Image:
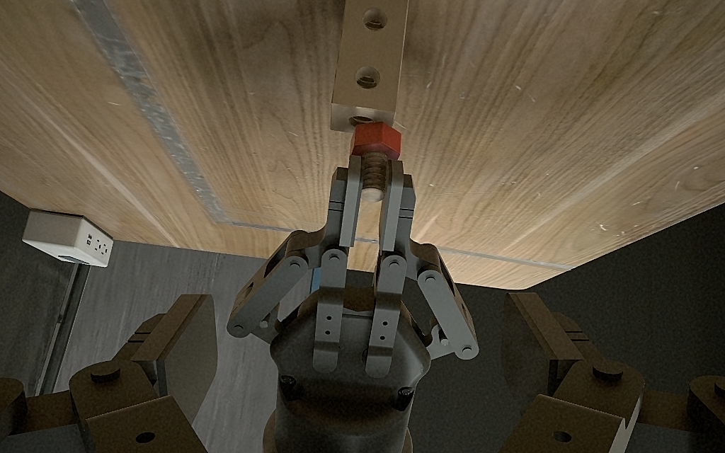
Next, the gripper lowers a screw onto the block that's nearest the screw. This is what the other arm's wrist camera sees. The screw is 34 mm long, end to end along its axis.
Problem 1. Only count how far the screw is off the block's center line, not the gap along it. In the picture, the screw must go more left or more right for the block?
More left

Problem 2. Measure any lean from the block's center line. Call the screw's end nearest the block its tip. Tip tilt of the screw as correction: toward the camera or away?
As correction, the tip should be tilted 14° toward the camera.

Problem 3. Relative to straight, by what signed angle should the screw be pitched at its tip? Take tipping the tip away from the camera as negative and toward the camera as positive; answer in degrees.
+14°

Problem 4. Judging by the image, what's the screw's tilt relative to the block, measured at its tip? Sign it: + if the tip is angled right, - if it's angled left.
-2°

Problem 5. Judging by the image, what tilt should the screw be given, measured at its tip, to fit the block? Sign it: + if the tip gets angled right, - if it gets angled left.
2°

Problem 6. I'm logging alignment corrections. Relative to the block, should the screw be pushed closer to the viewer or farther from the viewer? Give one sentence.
It should be pushed closer to the viewer.
